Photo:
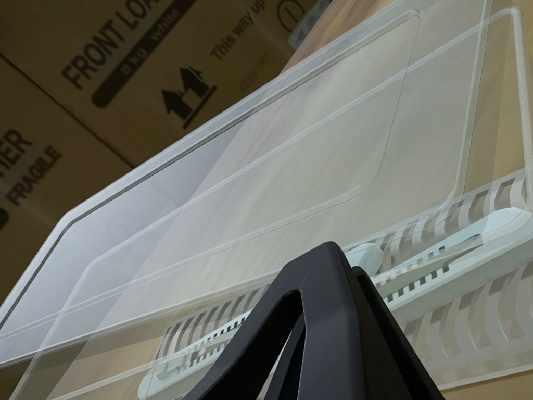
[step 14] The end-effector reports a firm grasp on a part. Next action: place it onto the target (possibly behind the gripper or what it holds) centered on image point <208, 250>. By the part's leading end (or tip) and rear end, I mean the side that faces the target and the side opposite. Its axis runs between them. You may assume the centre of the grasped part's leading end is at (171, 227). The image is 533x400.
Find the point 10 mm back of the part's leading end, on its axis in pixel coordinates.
(152, 212)

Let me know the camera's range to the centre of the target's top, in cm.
26.5 cm

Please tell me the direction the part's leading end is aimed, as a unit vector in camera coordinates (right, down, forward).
[0.68, 0.62, 0.39]

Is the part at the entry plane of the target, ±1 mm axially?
No

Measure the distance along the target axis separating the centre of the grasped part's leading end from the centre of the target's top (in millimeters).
21 mm

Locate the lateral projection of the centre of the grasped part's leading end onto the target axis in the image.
(171, 219)

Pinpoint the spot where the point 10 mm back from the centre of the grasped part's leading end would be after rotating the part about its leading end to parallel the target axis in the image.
(152, 212)

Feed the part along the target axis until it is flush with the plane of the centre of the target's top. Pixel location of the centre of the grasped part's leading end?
(208, 259)

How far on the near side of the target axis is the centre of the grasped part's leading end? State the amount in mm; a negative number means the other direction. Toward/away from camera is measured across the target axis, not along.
+7

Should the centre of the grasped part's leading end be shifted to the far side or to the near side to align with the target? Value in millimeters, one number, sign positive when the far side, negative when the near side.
+7

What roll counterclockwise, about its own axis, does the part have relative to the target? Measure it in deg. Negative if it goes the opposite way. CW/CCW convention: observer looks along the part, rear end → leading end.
-6

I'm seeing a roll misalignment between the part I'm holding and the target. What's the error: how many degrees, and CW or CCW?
6° CW

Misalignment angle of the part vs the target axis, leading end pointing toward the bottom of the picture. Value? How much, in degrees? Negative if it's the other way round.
-1

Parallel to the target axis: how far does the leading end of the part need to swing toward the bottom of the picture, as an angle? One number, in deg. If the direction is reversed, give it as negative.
+1

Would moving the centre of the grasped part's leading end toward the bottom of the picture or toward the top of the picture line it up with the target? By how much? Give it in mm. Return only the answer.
Up, 2 mm

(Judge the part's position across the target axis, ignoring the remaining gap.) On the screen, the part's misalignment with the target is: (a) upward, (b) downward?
(b) downward

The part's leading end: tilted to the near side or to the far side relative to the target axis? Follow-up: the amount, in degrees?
Far side, 1°

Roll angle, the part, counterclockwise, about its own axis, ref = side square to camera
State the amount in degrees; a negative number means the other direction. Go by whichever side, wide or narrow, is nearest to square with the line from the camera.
+34
